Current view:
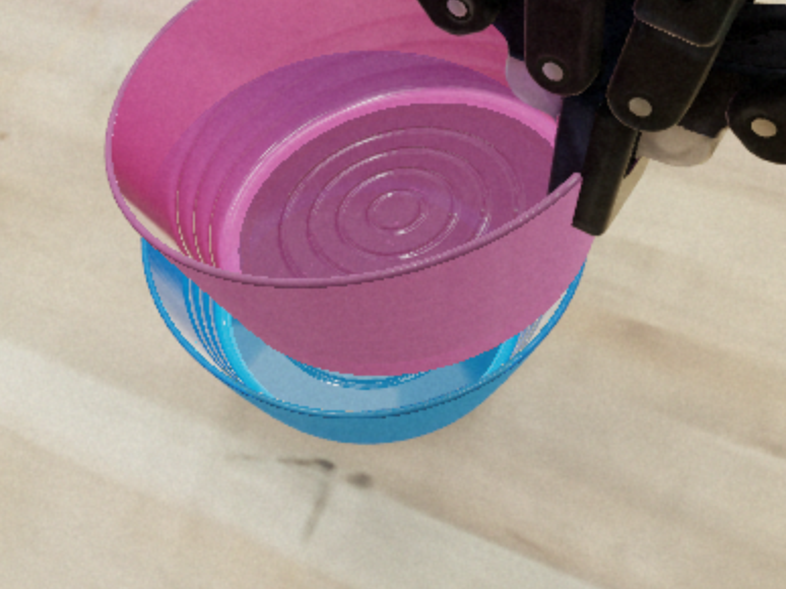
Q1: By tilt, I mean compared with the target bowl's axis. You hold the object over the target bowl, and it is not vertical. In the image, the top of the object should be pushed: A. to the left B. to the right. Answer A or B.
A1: B

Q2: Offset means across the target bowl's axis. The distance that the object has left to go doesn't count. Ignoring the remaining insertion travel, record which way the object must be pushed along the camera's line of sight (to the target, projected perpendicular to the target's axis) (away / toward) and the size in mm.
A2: Away, 12.8 mm

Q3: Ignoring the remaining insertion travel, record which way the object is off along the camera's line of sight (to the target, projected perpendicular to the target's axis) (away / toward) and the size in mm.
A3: Toward, 12.8 mm

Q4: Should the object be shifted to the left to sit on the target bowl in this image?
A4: Yes

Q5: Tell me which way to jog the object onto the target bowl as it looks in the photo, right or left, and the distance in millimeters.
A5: Left, 10.3 millimeters

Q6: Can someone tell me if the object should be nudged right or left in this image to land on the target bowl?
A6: It should be nudged left.

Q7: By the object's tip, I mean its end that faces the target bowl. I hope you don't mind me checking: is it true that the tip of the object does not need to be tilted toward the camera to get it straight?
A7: Yes

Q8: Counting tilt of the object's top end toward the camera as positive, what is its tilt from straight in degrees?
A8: -8°
